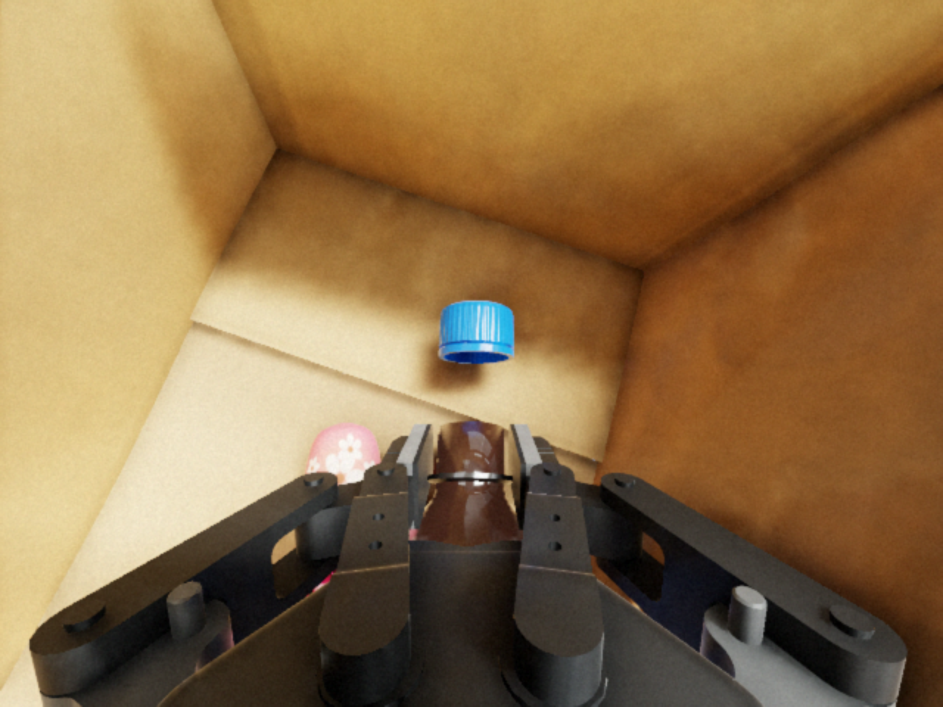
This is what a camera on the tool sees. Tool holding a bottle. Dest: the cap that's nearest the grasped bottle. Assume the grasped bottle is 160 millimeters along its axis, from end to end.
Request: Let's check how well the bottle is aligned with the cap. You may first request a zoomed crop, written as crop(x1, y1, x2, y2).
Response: crop(260, 290, 570, 600)
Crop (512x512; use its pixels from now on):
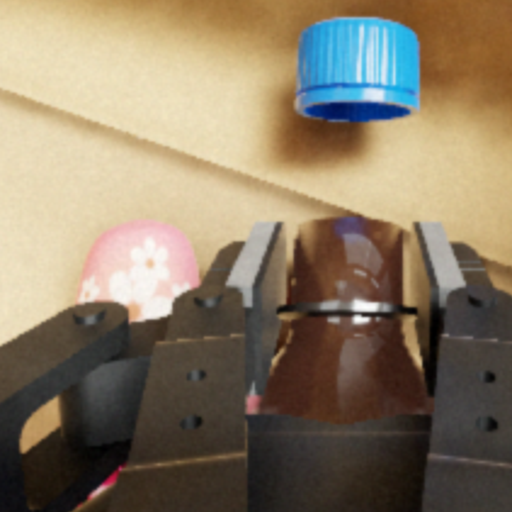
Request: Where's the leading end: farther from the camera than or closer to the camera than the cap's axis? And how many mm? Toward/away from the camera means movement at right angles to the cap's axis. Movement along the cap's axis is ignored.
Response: Hard to tell from this view: somewhere between 6.0 mm closer and 8.0 mm farther. A closer look or another angle would help.
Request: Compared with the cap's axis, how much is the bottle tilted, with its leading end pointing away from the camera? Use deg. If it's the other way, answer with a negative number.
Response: 12
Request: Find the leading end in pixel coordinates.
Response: (348, 229)
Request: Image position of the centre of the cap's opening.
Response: (357, 111)
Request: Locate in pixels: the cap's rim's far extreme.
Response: (356, 120)
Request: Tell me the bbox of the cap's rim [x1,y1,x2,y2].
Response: [304, 101, 411, 120]
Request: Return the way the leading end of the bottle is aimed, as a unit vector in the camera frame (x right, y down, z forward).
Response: [0.01, -0.92, 0.40]
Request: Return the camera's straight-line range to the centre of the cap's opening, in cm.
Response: 15.6 cm
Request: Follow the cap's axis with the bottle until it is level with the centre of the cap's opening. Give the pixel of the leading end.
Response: (350, 112)
